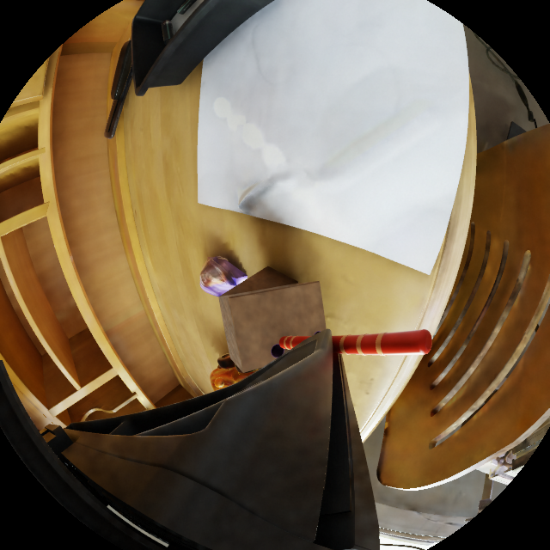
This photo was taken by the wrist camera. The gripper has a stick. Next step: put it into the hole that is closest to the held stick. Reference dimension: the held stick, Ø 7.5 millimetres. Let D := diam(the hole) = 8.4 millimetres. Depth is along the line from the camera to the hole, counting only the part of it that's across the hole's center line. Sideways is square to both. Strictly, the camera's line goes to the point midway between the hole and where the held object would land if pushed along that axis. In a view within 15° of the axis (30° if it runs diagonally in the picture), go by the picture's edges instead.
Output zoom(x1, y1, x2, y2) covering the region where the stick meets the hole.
zoom(220, 290, 320, 390)
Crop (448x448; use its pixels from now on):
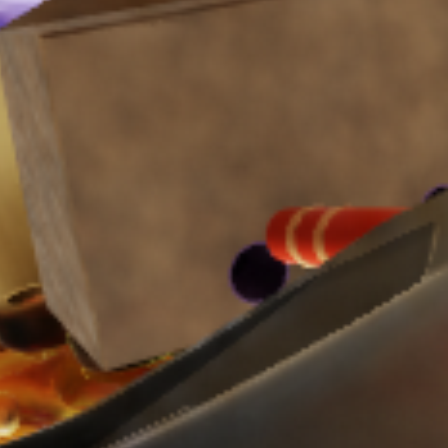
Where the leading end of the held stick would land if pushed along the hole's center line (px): x=253, y=221
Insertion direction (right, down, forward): [-0.42, 0.09, 0.90]
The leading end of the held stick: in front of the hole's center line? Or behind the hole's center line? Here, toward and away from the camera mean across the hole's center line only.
In front
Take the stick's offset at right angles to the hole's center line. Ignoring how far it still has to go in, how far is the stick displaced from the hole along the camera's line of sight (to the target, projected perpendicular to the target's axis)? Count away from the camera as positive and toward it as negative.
-4 mm
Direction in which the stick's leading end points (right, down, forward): [-0.43, 0.24, 0.87]
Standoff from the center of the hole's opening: 0.010 m
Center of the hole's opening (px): x=259, y=273
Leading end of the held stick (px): x=286, y=234
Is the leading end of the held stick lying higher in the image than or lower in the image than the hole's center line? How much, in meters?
0.006 m higher
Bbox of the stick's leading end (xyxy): [261, 207, 310, 262]
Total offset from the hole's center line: 0.008 m
